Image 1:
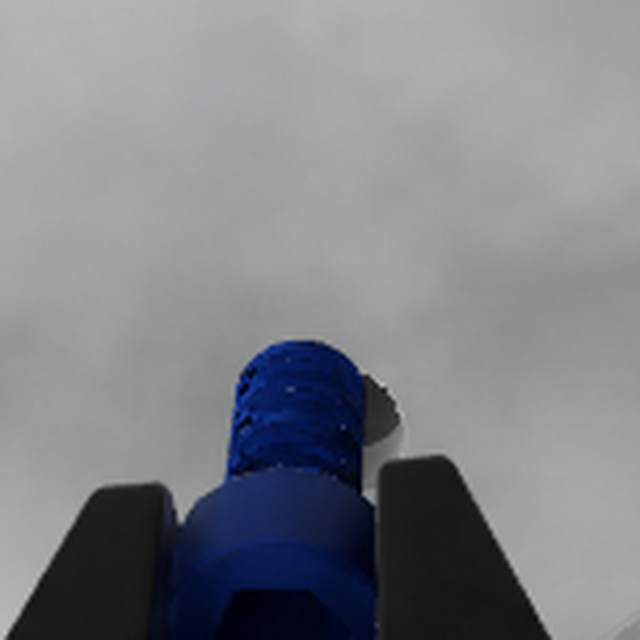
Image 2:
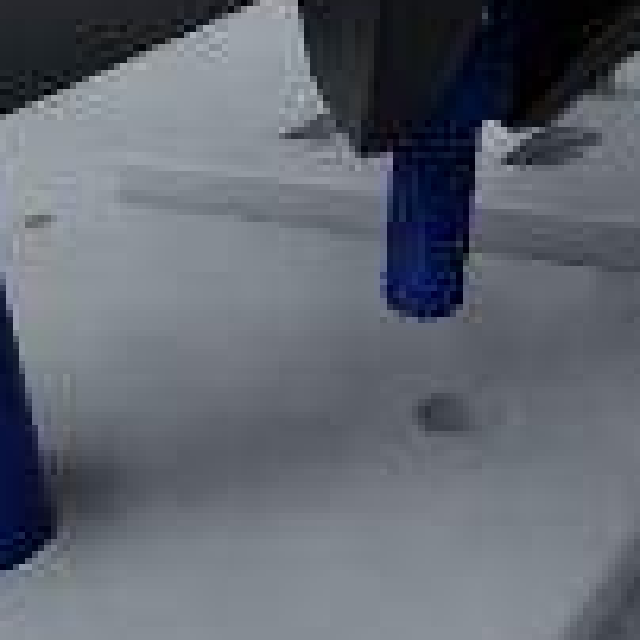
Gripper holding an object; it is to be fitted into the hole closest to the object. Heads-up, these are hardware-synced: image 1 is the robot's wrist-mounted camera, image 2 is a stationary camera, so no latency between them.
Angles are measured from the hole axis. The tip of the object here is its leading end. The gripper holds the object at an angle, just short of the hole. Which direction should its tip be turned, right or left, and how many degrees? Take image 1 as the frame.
Right, 6 degrees
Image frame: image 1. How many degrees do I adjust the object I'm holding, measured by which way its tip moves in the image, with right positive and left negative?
6°
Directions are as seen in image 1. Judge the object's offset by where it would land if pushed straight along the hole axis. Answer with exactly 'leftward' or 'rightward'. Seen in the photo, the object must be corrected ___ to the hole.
rightward
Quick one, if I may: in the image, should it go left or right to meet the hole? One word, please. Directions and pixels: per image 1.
right
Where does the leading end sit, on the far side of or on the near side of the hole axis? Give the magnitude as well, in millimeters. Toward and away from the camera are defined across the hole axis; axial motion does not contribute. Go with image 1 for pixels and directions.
Near side, 5.6 mm
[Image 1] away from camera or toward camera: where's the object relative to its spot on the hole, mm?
toward camera, 5.6 mm
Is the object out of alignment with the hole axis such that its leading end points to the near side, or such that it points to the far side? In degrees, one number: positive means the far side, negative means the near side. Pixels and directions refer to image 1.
-8
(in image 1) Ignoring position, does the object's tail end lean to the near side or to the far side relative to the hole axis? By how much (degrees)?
Far side, 8 degrees
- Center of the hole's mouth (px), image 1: (336, 433)
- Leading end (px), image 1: (301, 392)
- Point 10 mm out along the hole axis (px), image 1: (322, 486)
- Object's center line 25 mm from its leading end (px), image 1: (282, 610)
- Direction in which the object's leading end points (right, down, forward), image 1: [0.01, -0.50, 0.86]
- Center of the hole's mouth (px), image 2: (461, 411)
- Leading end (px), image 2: (422, 298)
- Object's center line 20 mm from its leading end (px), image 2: (438, 101)
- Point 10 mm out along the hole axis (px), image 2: (459, 318)
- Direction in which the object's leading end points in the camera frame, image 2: [-0.06, 0.73, 0.68]
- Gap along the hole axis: 10.0 mm
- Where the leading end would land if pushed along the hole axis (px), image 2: (425, 389)
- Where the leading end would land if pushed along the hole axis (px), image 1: (316, 344)
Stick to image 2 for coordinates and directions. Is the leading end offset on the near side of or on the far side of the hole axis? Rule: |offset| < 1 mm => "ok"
Far side
